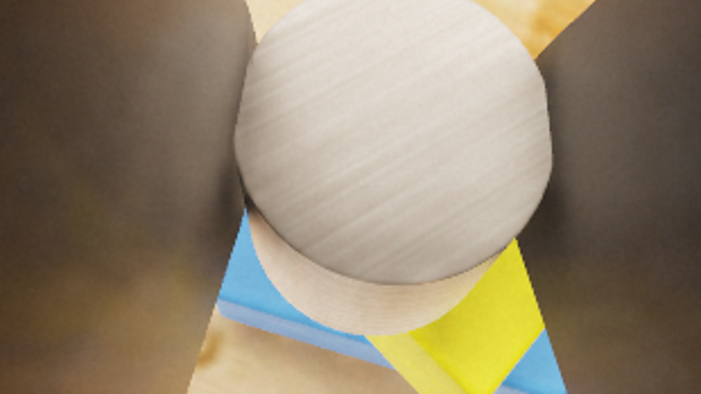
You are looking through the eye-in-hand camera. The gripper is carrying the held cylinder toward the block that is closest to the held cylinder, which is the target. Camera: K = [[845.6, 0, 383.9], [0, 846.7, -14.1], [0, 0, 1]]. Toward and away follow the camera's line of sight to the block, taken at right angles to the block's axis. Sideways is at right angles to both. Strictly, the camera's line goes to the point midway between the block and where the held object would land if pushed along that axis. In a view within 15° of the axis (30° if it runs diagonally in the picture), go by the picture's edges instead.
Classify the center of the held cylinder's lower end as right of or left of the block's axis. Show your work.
Bottom at (373, 203), block at (464, 216)
Gap along the axis ≈ 5.9 mm
Pushed straight on, it lands at (369, 215)
Its miss has a component of 82.8 px left
Scale that way ≈ 7.77 px/mm
Offset = 82.8 / 7.77 = 10.7 mm
Answer: Left
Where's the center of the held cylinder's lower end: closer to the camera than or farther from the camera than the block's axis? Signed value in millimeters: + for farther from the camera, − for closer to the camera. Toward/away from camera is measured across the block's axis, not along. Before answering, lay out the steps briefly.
Bottom at (373, 203), block at (464, 216)
Gap along the axis ≈ 5.9 mm
Pushed straight on, it lands at (369, 215)
Its miss has a component of 49.8 px closer to the camera
Scale that way ≈ 7.54 px/mm
Offset = 49.8 / 7.54 = 6.6 mm
Answer: -6.6
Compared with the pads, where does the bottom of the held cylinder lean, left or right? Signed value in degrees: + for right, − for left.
0
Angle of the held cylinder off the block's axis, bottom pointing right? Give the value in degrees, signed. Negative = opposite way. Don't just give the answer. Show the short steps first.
Bottom at (373, 203)
20 mm back along its center line: (387, 148)
If it were straight, that would be at (392, 154)
The difference has a component of 7.0 px left
At about 9.72 px/mm, that's 7.0 / 9.72 = 0.7 mm
Its top leans asin(0.7 / 20) = 2° that way, so its bottom points right
Answer: 2
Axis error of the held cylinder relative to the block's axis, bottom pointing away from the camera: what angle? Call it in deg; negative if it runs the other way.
-1
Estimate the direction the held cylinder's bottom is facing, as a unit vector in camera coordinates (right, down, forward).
[-0.08, 0.51, 0.86]
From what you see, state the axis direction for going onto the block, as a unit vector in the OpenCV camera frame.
[-0.11, 0.48, 0.87]
